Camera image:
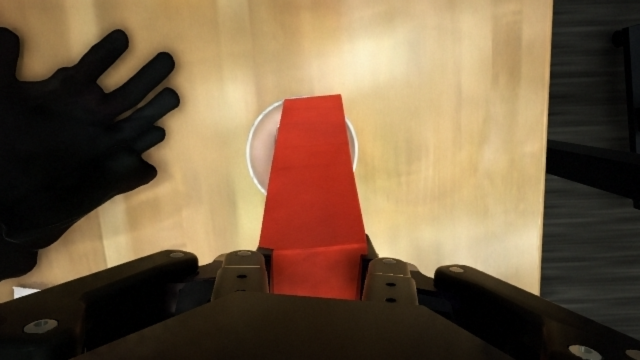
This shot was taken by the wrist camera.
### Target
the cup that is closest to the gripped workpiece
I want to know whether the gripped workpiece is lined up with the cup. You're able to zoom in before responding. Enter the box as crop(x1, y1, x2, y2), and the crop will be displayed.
crop(130, 0, 470, 340)
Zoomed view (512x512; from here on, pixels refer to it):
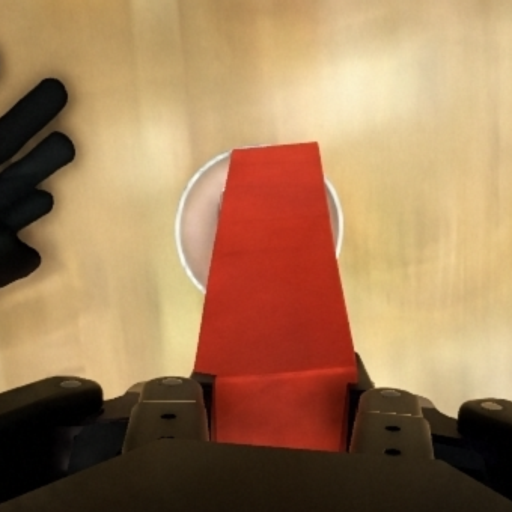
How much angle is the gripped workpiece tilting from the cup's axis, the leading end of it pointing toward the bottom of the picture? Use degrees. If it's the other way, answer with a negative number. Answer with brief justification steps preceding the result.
Leading end at (279, 183)
50 mm back along its center line: (279, 235)
If it were straight, that would be at (278, 189)
The difference has a component of 46.6 px toward the bottom of the picture
At about 2.72 px/mm, that's 46.6 / 2.72 = 17.1 mm
Its rear end leans asin(17.1 / 50) = 20° that way, so its leading end points toward the top of the picture
Answer: -20
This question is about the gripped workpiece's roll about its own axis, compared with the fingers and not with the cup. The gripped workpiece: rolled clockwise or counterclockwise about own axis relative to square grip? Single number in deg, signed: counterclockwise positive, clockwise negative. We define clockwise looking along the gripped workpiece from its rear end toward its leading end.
8
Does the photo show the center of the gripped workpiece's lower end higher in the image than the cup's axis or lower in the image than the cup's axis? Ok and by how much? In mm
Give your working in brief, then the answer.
Leading end at (279, 183), cup at (259, 231)
Gap along the axis ≈ 9.4 mm
Pushed straight in, it lands at (279, 182)
Its miss has a component of 49.3 px toward the top of the picture
Scale that way ≈ 2.18 px/mm
Offset = 49.3 / 2.18 = 22.6 mm
Answer: Higher, 22.6 mm
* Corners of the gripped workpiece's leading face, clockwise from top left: (231, 148), (318, 140), (323, 216), (242, 223)
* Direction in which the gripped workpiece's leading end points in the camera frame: [-0.02, -0.51, 0.86]
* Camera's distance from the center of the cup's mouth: 28.7 cm
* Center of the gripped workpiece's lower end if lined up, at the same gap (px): (258, 234)
